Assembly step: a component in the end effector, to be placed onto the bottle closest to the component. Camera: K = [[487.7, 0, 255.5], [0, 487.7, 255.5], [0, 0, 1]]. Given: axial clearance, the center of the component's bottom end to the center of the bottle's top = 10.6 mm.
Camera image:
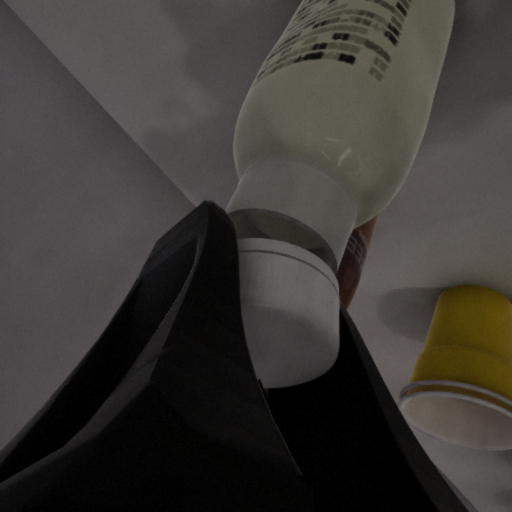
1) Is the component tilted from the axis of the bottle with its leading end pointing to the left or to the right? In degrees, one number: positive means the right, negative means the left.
-14
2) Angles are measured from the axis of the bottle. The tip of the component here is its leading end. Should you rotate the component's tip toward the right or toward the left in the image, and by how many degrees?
Toward the right, 14°
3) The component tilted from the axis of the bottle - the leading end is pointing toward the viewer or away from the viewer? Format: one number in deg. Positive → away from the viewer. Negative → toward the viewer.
9
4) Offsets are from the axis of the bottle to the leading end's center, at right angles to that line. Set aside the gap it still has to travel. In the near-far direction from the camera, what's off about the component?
It's too far from the camera.
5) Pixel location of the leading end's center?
[260, 291]
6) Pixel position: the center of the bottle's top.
[274, 254]
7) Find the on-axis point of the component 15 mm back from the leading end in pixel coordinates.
[255, 342]
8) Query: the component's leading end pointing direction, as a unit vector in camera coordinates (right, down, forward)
[0.08, -0.75, 0.66]
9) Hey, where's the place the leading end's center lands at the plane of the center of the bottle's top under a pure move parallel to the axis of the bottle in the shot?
[274, 259]
